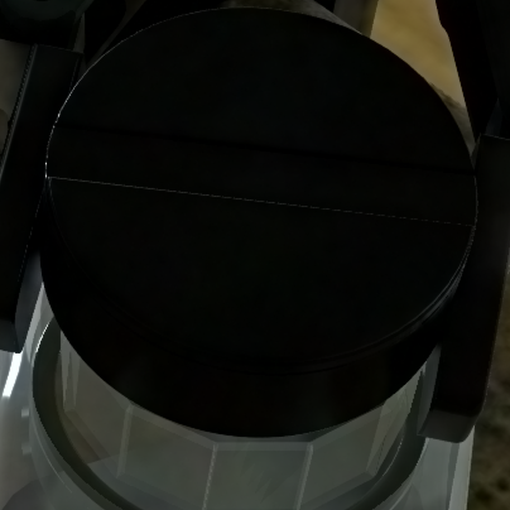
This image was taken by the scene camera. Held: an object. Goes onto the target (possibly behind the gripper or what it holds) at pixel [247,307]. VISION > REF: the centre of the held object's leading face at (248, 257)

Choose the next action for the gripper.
Swing the object's upper end 7.7 deg away from the camera, pivoting on its leading end. Move the object 1.1 mm right and 3.9 mm towards the camera. Then guide it straight on.
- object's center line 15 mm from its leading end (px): (260, 193)
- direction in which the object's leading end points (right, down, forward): [-0.12, 0.56, 0.82]
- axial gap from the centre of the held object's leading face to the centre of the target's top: 5.4 mm
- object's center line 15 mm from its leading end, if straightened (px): (262, 180)
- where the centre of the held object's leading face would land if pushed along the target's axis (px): (243, 283)
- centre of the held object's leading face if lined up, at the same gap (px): (252, 281)
